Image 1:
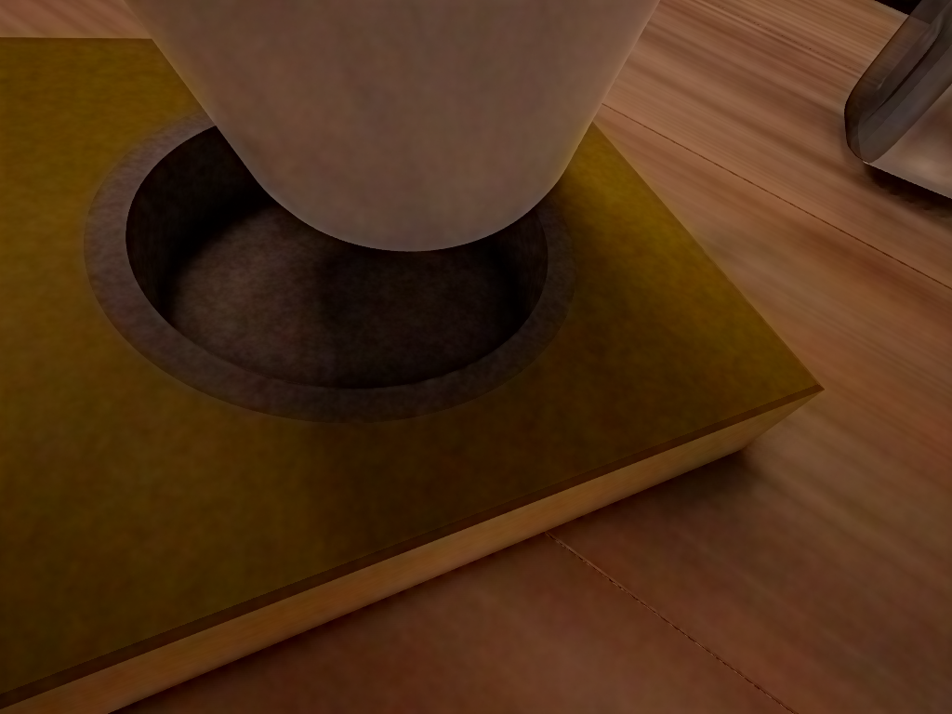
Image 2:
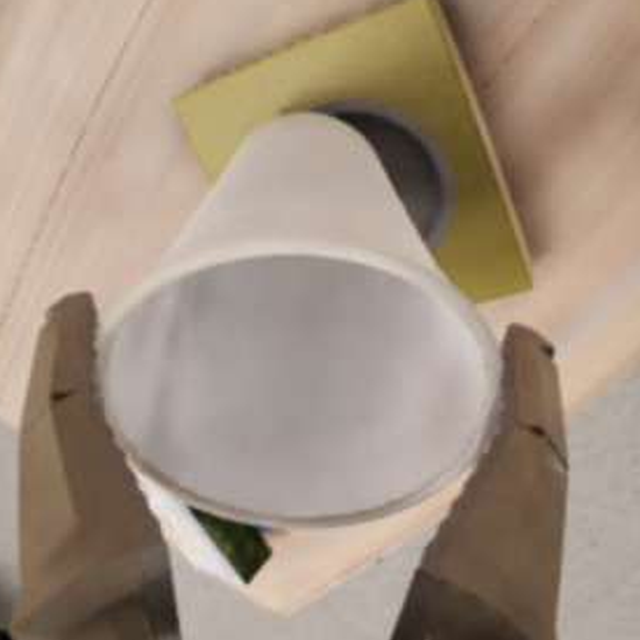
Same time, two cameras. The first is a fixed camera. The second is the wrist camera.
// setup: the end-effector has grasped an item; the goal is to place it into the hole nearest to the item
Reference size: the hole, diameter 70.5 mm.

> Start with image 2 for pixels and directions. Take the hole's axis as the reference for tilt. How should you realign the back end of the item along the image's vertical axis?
Tilt it up

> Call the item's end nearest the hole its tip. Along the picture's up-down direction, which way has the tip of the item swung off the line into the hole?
Upward

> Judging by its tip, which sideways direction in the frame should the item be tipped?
Right

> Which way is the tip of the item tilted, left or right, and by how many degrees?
Left, 15.3 degrees

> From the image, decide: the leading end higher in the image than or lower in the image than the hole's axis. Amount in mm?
7.1 mm higher

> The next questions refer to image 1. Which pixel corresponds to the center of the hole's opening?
(356, 219)

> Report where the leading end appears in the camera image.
(410, 111)

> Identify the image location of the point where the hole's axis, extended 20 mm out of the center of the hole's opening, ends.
(359, 112)

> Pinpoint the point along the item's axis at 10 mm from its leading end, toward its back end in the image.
(407, 64)

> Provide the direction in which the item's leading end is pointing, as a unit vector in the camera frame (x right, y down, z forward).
[-0.07, 0.35, 0.94]

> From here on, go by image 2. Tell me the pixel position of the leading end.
(306, 181)

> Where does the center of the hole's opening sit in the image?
(358, 193)

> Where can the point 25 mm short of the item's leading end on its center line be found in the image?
(305, 211)

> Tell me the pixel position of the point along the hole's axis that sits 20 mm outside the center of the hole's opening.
(348, 211)

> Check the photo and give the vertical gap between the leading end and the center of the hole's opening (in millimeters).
10.1

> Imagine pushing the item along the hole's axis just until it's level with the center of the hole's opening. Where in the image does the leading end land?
(313, 173)

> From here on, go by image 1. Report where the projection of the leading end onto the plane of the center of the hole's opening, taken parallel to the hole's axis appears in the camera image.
(405, 159)

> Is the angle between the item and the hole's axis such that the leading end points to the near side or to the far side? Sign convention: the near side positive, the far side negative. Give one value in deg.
-15.0

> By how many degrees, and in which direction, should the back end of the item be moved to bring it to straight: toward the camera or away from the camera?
15.0°, away from the camera
